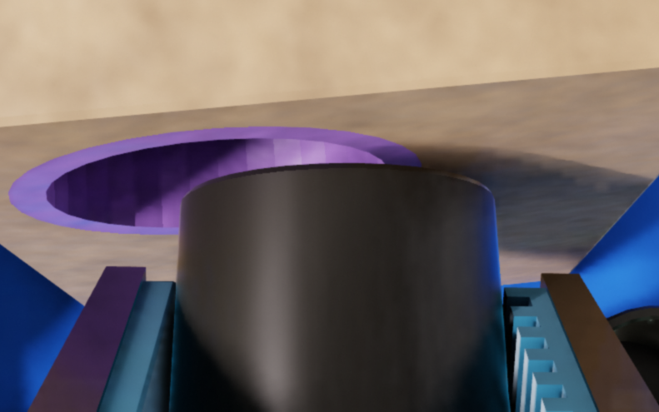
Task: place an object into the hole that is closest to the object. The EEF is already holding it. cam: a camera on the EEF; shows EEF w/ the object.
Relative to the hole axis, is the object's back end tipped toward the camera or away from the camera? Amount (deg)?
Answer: away, 1 degree

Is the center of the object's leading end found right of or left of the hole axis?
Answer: right

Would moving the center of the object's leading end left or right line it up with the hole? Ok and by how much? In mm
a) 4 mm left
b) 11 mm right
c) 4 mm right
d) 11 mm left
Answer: d
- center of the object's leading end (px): (338, 200)
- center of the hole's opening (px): (220, 188)
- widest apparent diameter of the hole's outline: 341 px
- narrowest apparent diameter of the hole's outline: 86 px
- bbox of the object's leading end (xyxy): [180, 161, 493, 230]
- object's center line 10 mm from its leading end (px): (339, 307)
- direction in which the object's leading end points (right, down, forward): [-0.03, -0.95, 0.31]
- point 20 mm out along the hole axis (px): (234, 407)
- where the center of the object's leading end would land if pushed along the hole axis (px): (336, 177)
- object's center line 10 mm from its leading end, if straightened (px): (348, 306)
